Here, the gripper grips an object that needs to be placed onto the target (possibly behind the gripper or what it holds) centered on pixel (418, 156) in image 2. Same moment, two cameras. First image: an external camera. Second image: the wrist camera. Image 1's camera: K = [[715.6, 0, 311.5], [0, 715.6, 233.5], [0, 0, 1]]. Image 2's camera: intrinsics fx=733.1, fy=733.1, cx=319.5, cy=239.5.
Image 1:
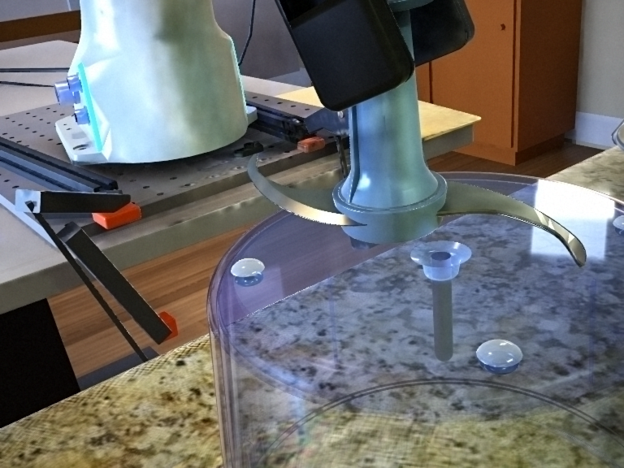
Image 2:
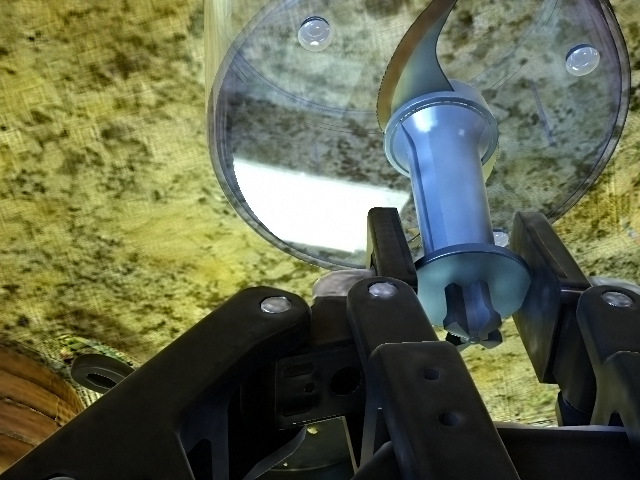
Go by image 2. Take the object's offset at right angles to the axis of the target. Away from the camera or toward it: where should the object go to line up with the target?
Away from it

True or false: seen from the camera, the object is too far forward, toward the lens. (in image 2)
True

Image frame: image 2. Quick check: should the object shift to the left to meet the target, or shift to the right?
It should shift to the left.

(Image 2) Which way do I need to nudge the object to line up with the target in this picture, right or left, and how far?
Left, 7.0 mm

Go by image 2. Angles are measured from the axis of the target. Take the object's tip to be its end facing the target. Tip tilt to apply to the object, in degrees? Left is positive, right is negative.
+3°

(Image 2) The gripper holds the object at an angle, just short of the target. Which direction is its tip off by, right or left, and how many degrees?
Right, 3 degrees
